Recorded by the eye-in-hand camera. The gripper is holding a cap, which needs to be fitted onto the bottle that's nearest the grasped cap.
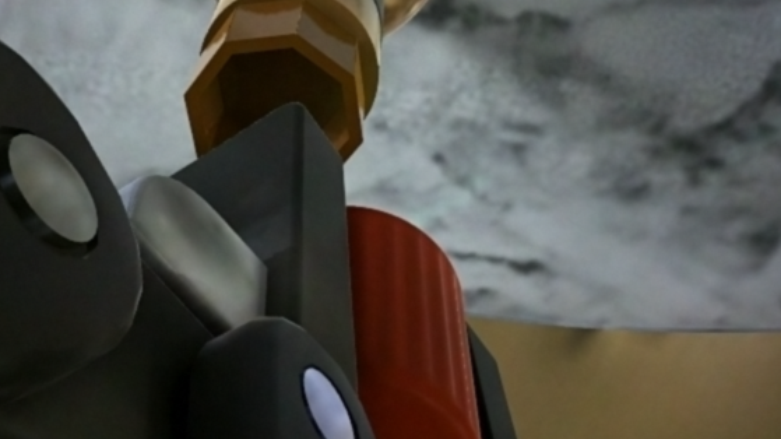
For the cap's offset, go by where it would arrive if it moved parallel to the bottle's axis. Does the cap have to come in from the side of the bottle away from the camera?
Yes

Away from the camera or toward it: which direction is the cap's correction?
Toward the camera.

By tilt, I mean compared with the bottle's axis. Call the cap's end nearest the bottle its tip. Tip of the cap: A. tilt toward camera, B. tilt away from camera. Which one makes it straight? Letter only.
A

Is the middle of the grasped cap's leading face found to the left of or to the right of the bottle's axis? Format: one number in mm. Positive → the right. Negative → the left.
8.6

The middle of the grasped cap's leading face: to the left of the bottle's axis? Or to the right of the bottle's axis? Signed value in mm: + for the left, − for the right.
-8.6

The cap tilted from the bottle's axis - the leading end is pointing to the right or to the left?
Left

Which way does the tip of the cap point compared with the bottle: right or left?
Left
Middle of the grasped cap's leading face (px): [338, 319]
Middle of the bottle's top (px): [274, 119]
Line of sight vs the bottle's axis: 25 deg

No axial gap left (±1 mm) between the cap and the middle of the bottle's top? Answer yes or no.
No
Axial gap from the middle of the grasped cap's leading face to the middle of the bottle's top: 20.5 mm
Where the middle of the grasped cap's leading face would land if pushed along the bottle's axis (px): [344, 209]
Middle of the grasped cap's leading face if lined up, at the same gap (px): [253, 217]
